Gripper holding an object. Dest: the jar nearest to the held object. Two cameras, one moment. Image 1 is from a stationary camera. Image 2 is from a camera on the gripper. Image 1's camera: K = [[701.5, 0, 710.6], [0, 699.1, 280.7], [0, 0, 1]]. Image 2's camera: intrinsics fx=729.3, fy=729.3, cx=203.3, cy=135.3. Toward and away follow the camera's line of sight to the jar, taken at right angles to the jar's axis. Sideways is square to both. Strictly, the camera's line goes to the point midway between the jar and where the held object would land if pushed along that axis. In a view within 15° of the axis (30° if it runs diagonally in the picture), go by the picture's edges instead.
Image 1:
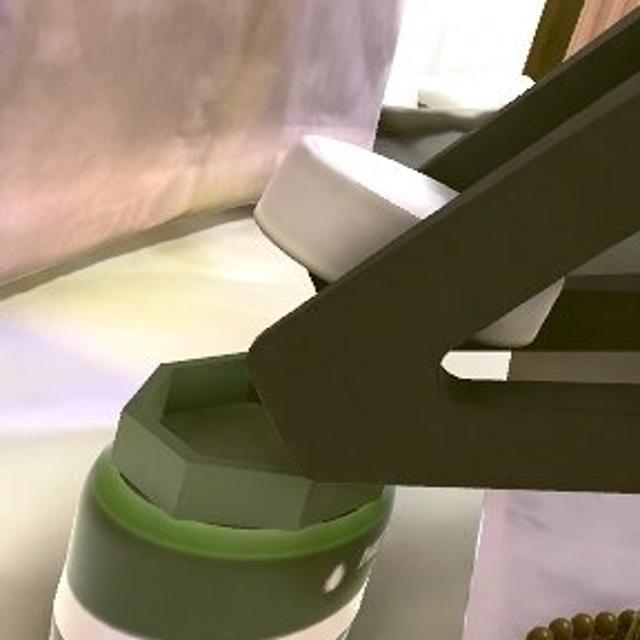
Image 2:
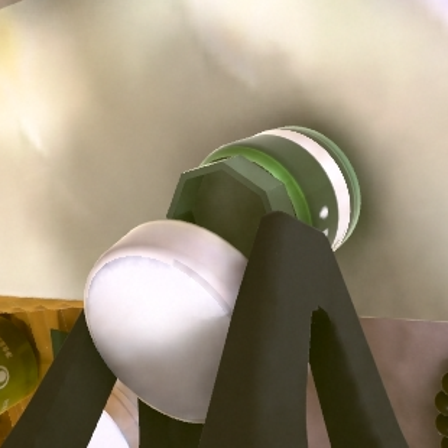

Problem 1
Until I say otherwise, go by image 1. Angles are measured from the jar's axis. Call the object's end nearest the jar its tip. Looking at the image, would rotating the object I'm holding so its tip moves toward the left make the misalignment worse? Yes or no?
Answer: Yes

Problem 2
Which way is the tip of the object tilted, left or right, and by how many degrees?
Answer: Left, 10 degrees

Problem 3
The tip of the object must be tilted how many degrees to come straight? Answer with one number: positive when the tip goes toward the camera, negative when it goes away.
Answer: -2°

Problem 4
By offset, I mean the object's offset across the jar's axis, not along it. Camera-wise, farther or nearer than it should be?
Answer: Farther

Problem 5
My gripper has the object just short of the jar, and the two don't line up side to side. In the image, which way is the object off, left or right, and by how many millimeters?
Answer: Right, 8.4 mm
